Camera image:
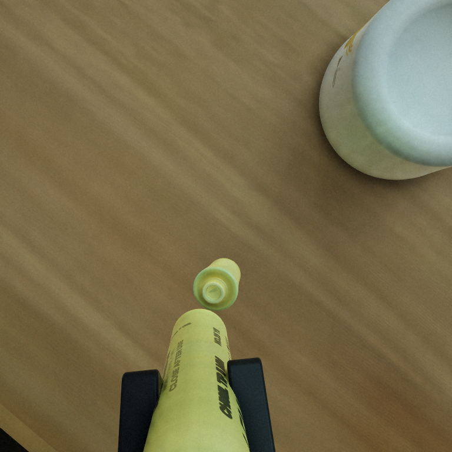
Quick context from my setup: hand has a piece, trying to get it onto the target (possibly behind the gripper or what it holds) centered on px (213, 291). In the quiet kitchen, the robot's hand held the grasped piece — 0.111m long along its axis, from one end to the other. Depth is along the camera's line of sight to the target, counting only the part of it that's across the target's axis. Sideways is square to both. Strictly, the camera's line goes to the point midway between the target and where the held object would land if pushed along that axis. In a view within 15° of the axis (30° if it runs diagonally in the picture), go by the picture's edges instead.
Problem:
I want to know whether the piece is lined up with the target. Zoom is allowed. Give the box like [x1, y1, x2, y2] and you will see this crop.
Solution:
[140, 260, 280, 400]
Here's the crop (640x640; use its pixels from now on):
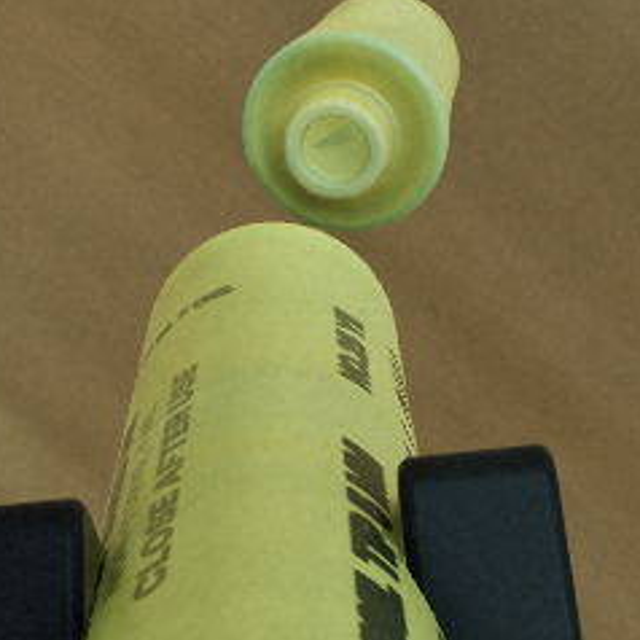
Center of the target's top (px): (336, 145)
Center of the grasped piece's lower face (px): (271, 341)
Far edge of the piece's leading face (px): (214, 451)
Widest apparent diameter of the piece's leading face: 248 px
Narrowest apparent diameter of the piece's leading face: 243 px
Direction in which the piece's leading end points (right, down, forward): [-0.05, 0.00, 1.00]
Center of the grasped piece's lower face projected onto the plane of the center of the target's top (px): (337, 215)
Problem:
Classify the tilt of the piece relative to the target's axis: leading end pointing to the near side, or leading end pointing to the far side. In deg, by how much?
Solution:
Far side, 12.7°
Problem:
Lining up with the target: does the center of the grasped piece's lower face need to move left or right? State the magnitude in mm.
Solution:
Left, 3.1 mm
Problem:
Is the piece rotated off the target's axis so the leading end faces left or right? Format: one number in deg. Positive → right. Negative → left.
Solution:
-6.1
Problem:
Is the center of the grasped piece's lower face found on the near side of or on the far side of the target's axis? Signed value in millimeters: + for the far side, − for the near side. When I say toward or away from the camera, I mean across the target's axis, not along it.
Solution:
5.6
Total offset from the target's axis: 6.4 mm
